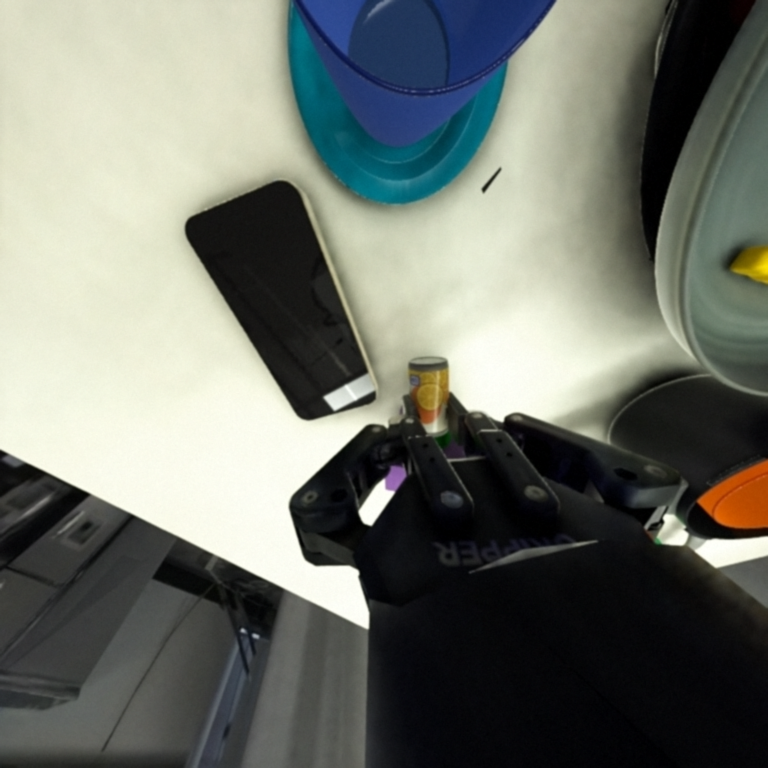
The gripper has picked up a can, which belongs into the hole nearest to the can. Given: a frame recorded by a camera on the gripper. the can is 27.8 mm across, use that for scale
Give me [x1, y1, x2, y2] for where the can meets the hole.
[370, 350, 500, 480]
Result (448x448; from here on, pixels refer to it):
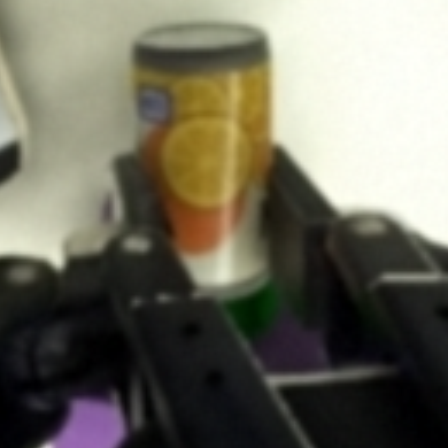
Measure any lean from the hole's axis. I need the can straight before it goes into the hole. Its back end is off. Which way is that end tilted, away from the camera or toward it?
Away from the camera.
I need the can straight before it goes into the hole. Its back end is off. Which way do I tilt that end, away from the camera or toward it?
Toward the camera.
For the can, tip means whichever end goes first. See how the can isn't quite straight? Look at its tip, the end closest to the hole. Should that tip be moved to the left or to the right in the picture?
Left
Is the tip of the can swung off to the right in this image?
Yes.
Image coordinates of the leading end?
(204, 269)
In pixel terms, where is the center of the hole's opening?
(202, 293)
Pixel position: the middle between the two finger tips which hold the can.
(196, 193)
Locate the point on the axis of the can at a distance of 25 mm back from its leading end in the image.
(202, 159)
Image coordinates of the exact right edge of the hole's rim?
(270, 300)
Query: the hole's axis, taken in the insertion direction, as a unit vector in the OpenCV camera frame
[0.05, 0.87, 0.49]
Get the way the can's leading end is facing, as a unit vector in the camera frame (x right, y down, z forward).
[0.07, 0.96, 0.28]
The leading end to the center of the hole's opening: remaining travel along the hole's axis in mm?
7 mm
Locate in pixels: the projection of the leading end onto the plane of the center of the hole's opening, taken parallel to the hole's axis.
(203, 293)
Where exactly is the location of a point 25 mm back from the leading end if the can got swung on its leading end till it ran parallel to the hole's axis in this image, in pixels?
(211, 171)
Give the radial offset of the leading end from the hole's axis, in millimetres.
0
